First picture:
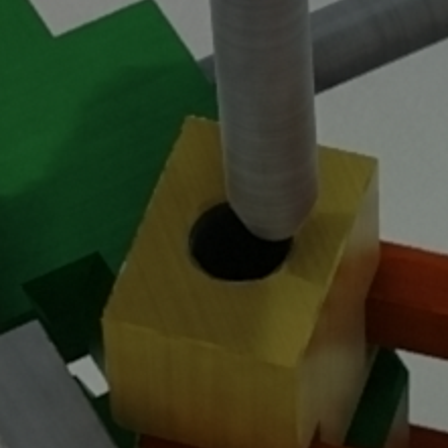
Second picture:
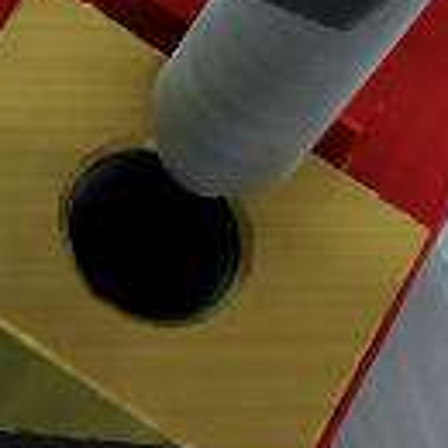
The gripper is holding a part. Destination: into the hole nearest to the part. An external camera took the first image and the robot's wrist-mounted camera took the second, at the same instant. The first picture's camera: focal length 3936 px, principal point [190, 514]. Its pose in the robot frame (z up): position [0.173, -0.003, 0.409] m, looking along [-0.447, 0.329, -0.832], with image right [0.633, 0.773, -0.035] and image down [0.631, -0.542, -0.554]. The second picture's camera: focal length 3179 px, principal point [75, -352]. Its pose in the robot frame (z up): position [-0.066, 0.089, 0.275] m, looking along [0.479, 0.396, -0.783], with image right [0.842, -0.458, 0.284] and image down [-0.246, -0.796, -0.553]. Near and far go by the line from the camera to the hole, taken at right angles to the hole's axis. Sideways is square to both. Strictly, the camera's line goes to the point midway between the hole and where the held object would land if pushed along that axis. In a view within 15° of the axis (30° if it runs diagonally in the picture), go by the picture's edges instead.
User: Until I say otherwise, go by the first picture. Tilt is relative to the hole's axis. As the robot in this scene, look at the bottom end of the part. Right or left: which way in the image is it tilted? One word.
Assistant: right

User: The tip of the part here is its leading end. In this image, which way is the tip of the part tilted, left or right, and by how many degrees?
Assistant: Right, 2 degrees

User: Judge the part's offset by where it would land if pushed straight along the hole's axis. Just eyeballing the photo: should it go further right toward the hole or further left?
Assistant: It should go further left.

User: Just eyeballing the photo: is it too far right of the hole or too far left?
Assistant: It's too far right.

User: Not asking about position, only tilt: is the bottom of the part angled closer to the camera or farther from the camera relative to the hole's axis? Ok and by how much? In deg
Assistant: 1 degree closer

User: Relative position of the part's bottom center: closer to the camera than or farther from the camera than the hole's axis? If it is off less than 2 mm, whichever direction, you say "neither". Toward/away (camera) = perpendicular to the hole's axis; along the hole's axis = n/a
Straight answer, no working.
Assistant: neither

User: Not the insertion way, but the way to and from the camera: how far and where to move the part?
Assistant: 1 mm farther from the camera
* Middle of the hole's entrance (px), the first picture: [240, 237]
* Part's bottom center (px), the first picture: [275, 218]
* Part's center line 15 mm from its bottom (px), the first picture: [266, 105]
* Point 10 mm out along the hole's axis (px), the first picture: [237, 165]
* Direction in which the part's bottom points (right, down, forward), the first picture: [0.06, 0.56, 0.82]
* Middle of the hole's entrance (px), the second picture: [155, 231]
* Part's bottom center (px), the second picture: [206, 150]
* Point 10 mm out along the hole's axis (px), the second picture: [219, 145]
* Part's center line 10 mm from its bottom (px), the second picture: [269, 63]
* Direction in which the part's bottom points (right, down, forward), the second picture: [-0.27, 0.53, 0.80]
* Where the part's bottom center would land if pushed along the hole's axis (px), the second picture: [182, 182]
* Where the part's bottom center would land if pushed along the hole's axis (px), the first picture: [276, 244]

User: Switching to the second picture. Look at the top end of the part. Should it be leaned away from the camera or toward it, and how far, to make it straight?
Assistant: Away from the camera, 2 degrees

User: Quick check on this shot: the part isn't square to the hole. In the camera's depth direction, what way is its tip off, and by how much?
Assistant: Away from the camera, 2°
